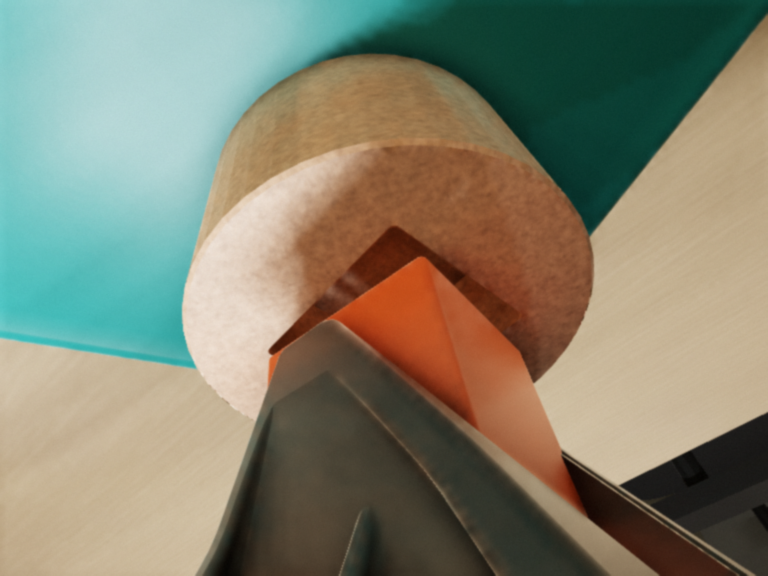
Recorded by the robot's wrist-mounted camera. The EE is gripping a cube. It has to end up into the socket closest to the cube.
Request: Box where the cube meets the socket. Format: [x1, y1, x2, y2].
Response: [180, 30, 630, 480]
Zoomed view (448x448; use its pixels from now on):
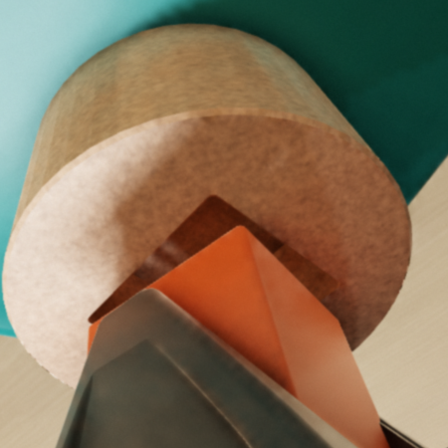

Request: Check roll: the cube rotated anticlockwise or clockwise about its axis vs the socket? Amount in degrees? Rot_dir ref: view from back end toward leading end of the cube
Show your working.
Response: Across its leading end, its midline runs from (149, 362) to (295, 274)
Matched to the socket, that would run from (160, 367) to (286, 267)
So it's rolled about 9° clockwise
So: Clockwise, 9°

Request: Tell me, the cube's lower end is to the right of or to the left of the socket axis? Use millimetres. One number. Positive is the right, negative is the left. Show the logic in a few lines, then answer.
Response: Leading end at (217, 321), socket at (216, 302)
Gap along the axis ≈ 2.5 mm
Pushed straight in, it lands at (215, 310)
Its miss has a component of 2.5 px to the left
Scale that way ≈ 6.03 px/mm
Offset = 2.5 / 6.03 = 0.4 mm
So: -0.4

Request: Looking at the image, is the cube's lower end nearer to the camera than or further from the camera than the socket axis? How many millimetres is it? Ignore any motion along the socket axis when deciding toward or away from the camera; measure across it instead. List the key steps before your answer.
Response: Leading end at (217, 321), socket at (216, 302)
Gap along the axis ≈ 2.5 mm
Pushed straight in, it lands at (215, 310)
Its miss has a component of 8.1 px further from the camera
Scale that way ≈ 4.12 px/mm
Offset = 8.1 / 4.12 = 2.0 mm
So: Further, 2.0 mm

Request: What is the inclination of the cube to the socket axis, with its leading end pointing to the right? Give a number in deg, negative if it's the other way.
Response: 1

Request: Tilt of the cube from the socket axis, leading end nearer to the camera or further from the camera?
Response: Nearer

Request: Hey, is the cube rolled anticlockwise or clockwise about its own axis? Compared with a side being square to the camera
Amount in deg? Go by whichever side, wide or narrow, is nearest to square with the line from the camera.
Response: Anticlockwise, 30°
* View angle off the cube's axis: 51°
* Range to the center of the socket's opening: 8.0 cm
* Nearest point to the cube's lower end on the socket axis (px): (218, 313)
